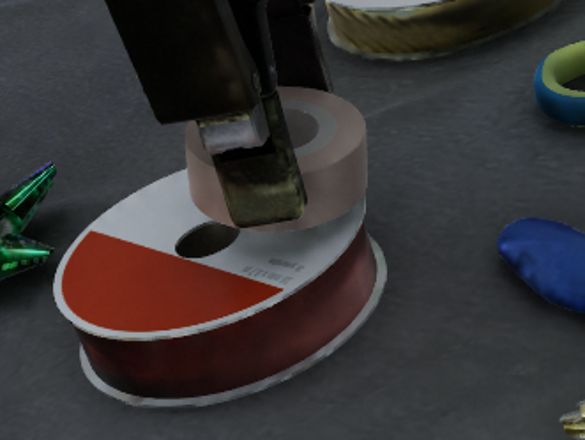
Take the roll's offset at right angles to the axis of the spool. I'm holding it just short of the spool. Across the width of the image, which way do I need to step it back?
To the left.
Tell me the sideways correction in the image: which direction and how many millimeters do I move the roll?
Left, 25 mm
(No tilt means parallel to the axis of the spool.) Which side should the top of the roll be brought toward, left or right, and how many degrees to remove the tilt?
Left, 13°
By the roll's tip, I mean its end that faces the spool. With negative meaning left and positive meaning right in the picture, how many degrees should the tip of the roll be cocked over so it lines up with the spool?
13°
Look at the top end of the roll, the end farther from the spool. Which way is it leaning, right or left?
Right
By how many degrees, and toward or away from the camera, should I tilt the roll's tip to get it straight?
5 degrees, toward the camera.
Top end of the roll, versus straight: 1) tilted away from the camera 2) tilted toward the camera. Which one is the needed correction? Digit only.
1
